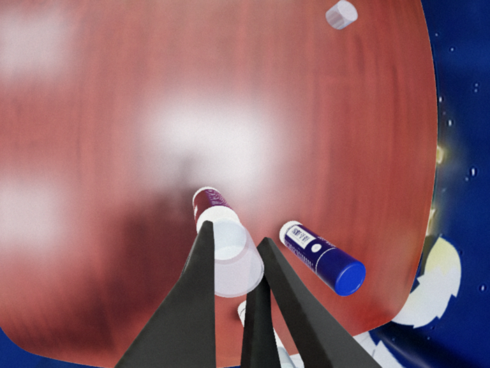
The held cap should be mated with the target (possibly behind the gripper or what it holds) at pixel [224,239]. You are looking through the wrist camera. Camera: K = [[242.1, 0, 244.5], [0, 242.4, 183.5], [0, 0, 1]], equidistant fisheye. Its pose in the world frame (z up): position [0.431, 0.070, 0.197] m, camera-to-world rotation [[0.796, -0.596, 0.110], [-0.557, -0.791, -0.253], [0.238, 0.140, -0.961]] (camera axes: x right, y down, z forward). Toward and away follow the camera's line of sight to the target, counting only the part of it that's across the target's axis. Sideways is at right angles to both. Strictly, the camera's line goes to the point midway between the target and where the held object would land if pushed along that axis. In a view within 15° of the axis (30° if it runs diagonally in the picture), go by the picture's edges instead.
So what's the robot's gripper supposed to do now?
Swing the held cap's tail end 4.8° right and 4.7° towards the camera, pivoting on its leading end. Shift the held cap 1.6 mm towards the camera. Then guide it straight on.

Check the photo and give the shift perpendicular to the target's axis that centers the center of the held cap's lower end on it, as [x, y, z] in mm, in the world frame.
[0.7, 1.5, 0.0]

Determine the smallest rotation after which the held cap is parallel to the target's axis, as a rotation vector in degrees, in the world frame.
[-3, 6, 0]

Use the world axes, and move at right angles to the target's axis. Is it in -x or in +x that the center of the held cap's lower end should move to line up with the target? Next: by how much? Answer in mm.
0.7 mm +x

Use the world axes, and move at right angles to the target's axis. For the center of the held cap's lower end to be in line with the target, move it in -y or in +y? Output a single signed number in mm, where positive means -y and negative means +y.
-1.5
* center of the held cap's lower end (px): [225, 244]
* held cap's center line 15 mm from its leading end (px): [229, 261]
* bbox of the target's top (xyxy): [200, 217, 246, 260]
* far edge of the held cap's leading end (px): [234, 264]
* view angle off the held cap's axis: 29.2°
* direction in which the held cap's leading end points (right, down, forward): [-0.19, -0.25, 0.95]
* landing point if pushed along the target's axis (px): [224, 242]
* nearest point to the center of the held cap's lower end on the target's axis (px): [224, 241]
